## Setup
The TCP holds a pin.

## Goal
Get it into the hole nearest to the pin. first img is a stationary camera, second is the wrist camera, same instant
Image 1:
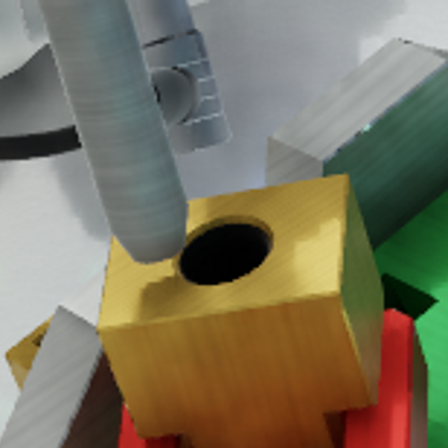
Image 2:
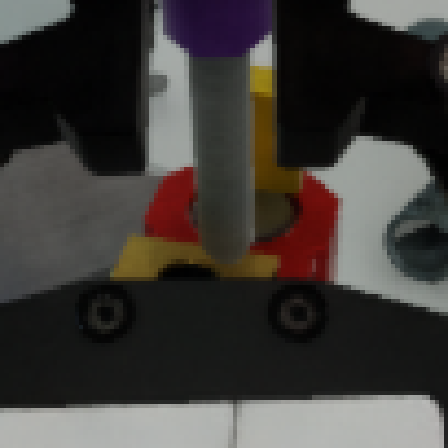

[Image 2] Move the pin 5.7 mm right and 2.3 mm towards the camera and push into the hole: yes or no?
No. That move goes the wrong way. Swing the pin's top 20° away from the camera, pivoting on its leading end. Move the pin 5.7 mm left and 2.3 mm towards the camera. Then guide it straight in.
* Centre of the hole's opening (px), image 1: (222, 250)
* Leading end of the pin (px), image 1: (160, 254)
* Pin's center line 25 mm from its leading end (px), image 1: (84, 8)
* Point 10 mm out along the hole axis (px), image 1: (195, 172)
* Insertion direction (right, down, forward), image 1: [0.31, 0.68, 0.66]
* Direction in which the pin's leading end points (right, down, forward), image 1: [0.30, 0.88, 0.37]
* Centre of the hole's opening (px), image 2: (189, 281)
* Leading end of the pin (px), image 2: (226, 251)
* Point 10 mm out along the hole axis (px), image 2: (188, 227)
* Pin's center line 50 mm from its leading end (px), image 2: (218, 30)
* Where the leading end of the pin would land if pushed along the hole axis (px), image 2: (226, 271)
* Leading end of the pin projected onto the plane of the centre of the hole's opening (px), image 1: (170, 283)

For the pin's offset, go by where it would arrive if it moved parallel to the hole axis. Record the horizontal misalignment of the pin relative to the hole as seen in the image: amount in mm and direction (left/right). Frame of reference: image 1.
5.8 mm left
